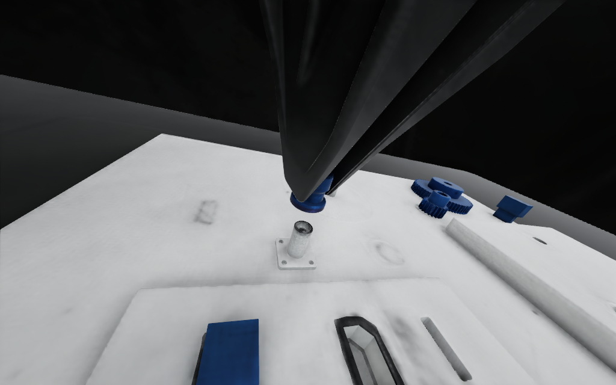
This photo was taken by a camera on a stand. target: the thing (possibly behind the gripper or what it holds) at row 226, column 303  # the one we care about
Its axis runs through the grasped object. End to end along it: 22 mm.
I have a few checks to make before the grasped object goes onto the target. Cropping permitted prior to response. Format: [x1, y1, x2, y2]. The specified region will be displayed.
[250, 170, 350, 270]
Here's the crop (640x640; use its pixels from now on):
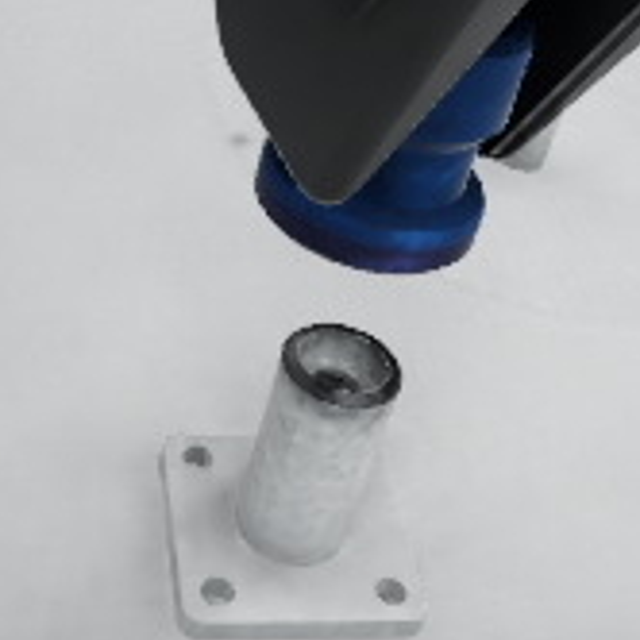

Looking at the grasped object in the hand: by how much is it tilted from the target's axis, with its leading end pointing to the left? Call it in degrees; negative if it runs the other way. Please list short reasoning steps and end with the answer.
Leading end at [363, 210]
10 mm back along its center line: [405, 72]
If it were straight, that would be at [407, 71]
The difference has a component of 1.8 px to the left
At about 16.75 px/mm, that's 1.8 / 16.75 = 0.1 mm
Its rear end leans asin(0.1 / 10) = 1° that way, so its leading end points to the right
Final answer: -1

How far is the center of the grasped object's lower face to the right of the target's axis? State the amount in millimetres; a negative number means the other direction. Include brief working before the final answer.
Leading end at [363, 210], target at [344, 359]
Gap along the axis ≈ 11.1 mm
Pushed straight on, it lands at [320, 347]
Its miss has a component of 26.2 px to the left
Scale that way ≈ 14.86 px/mm
Offset = 26.2 / 14.86 = 1.8 mm
Final answer: -1.8

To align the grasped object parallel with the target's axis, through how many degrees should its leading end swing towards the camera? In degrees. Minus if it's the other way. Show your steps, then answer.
Leading end at [363, 210]
10 mm back along its center line: [405, 72]
If it were straight, that would be at [407, 71]
The difference has a component of 1.0 px nearer to the camera
At about 6.53 px/mm, that's 1.0 / 6.53 = 0.2 mm
Its rear end leans asin(0.2 / 10) = 1° that way, so its leading end points further from the camera
Final answer: 1
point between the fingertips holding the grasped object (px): [355, 104]
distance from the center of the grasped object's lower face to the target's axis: 1.8 mm
